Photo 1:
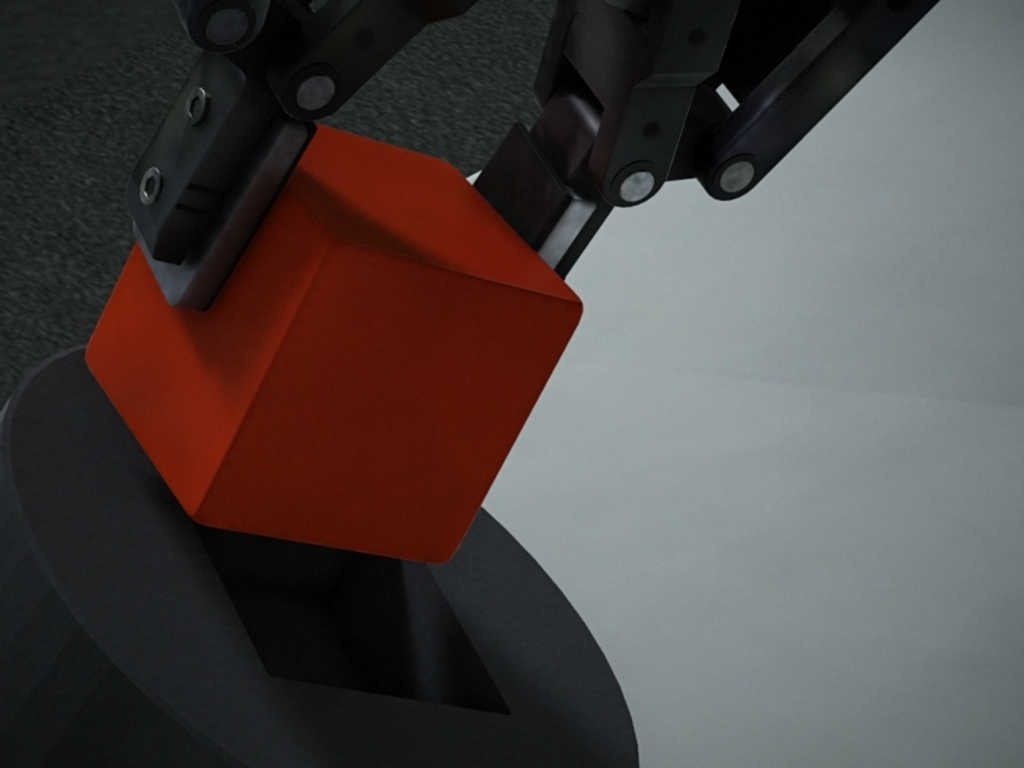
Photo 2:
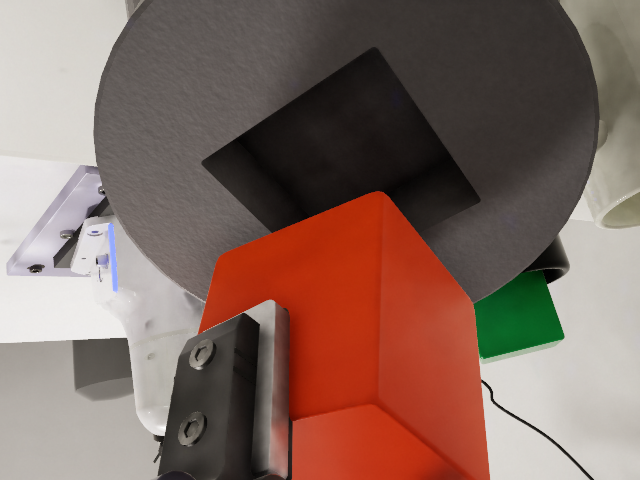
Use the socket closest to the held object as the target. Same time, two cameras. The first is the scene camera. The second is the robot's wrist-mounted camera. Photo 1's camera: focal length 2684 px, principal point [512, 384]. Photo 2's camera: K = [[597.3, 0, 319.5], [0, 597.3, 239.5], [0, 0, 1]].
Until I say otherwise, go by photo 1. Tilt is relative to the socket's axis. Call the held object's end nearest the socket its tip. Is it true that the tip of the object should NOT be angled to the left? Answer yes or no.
no
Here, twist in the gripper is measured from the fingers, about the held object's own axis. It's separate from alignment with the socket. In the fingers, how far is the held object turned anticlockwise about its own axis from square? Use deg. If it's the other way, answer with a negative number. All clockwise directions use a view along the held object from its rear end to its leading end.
0
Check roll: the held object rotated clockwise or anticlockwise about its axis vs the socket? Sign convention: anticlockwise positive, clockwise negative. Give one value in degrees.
-2
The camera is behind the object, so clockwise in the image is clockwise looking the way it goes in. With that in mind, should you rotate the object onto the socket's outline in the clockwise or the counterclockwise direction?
Rotate it in the counterclockwise direction.
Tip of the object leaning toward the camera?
Yes
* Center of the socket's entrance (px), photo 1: [336, 586]
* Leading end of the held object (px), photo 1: [263, 463]
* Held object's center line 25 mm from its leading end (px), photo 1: [329, 333]
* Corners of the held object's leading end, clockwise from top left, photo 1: [79, 358], [324, 408], [449, 569], [192, 526]
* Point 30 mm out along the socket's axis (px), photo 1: [435, 454]
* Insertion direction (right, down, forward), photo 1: [-0.56, 0.74, 0.38]
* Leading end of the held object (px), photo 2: [348, 279]
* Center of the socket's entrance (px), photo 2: [344, 182]
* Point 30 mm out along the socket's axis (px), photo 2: [349, 265]
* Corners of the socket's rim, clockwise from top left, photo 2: [199, 162], [375, 45], [482, 200], [322, 281]
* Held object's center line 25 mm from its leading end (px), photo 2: [342, 364]
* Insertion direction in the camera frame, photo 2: [0.00, -0.67, 0.74]
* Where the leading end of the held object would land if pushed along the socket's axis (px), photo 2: [346, 246]
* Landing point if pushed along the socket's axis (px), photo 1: [223, 519]
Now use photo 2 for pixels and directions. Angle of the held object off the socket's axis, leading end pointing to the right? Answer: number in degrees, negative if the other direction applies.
5
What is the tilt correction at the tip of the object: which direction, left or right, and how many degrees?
Left, 5°
